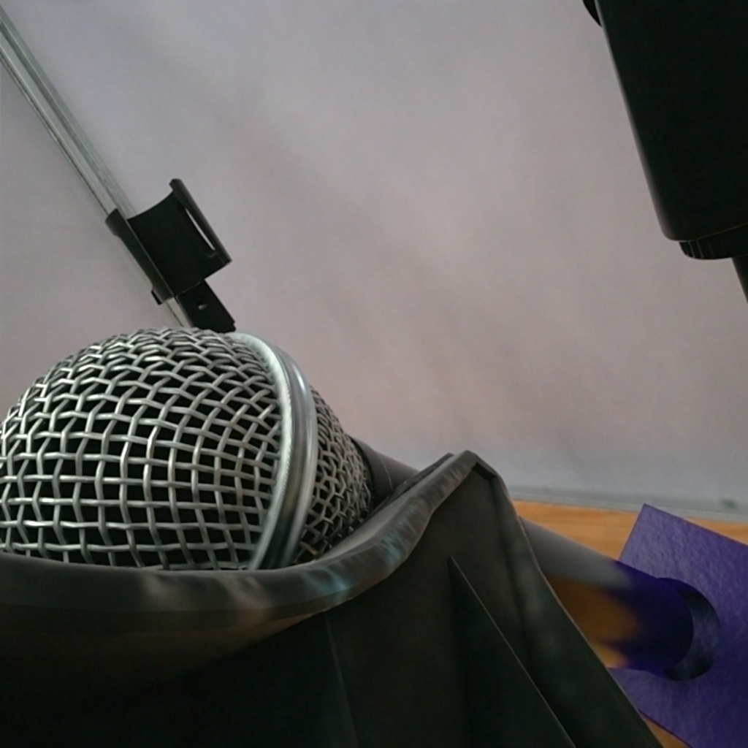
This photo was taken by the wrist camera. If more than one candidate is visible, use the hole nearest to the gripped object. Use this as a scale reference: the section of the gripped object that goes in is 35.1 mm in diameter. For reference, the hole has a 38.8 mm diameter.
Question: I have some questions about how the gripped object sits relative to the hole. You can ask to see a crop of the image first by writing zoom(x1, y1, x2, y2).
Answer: zoom(498, 498, 748, 748)
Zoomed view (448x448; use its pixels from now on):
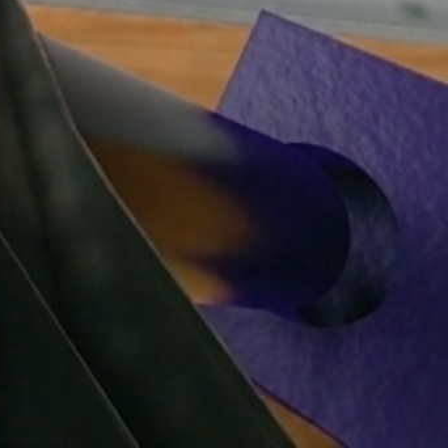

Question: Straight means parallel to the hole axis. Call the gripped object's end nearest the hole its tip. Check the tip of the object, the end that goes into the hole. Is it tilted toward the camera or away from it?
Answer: Away from it

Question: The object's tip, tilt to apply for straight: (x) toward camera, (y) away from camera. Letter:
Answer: x

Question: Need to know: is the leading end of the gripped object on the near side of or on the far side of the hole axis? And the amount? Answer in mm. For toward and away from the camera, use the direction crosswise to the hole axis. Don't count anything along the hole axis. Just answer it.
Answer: 3.0 mm to the far side

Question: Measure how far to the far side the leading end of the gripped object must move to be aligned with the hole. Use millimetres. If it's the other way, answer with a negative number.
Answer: -3.0

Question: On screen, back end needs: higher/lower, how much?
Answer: Higher, 3°

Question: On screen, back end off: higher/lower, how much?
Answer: Lower, 3°

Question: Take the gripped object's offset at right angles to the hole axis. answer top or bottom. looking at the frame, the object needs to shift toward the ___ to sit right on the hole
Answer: top

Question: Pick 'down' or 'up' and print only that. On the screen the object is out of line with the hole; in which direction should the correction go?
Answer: up

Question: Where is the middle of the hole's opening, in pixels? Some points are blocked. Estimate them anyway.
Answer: [304, 230]

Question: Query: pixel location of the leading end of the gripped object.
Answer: [263, 221]

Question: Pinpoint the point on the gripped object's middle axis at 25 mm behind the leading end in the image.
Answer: [221, 209]

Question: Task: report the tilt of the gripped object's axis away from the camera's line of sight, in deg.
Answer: 18

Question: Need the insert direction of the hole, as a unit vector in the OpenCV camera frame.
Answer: [0.65, 0.44, 0.62]

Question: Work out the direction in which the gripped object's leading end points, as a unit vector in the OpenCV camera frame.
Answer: [0.65, 0.38, 0.65]

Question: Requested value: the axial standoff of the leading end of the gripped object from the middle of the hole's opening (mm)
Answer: 16.4

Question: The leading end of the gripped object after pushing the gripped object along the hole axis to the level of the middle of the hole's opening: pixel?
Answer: [288, 233]
